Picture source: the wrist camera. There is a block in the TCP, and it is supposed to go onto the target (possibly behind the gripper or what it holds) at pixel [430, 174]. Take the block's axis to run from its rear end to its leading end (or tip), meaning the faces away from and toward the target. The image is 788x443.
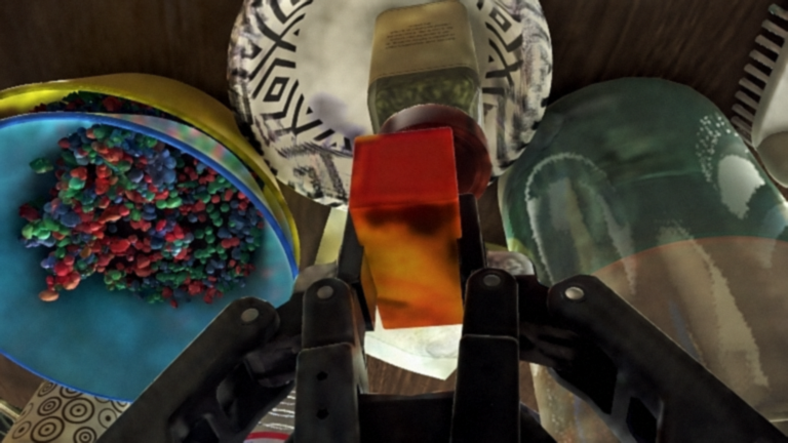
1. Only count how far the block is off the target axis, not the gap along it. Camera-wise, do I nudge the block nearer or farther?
farther

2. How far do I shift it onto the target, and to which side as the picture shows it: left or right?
6 mm to the right

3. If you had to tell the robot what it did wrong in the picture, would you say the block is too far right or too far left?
I'd say it's too far left.

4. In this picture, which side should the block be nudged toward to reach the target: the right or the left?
It should be nudged toward the right.

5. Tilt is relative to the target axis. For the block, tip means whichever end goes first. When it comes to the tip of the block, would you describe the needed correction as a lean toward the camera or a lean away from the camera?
Away

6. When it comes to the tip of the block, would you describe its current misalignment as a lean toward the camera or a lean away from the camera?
Toward
